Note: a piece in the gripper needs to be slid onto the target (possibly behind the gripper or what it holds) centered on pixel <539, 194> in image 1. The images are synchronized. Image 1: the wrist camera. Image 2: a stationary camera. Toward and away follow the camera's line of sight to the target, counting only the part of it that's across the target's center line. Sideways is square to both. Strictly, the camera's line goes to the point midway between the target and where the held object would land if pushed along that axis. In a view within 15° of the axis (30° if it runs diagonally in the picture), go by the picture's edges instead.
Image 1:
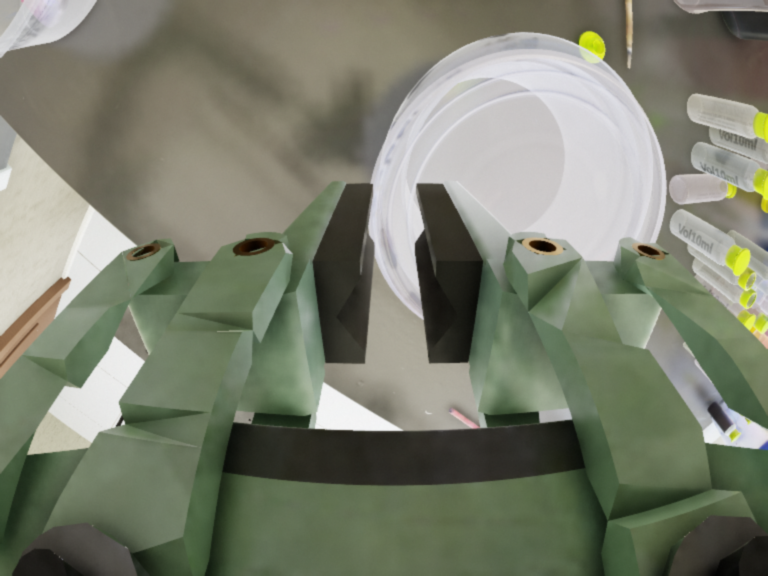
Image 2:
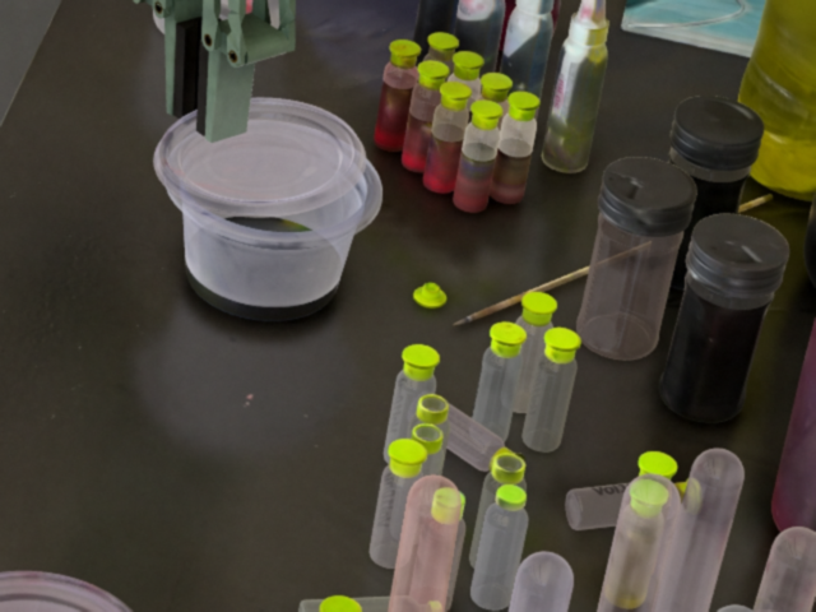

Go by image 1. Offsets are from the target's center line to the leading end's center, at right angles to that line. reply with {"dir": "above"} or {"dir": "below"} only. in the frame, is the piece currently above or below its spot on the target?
{"dir": "below"}

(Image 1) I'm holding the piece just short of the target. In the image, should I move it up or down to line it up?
up

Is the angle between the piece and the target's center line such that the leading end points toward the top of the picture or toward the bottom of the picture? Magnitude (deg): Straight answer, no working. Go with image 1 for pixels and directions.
6° up

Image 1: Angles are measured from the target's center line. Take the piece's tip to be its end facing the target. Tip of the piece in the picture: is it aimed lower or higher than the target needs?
higher

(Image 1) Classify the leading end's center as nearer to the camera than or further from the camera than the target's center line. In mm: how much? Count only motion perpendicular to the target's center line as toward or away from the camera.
2 mm nearer

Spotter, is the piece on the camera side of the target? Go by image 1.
Yes
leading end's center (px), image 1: (533, 218)
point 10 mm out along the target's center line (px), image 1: (553, 203)
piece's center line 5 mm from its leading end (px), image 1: (538, 225)
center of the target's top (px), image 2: (274, 178)
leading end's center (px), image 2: (260, 160)
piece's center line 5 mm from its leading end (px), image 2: (260, 151)
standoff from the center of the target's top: 8 mm
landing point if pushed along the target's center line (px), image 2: (258, 175)
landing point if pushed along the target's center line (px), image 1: (522, 209)
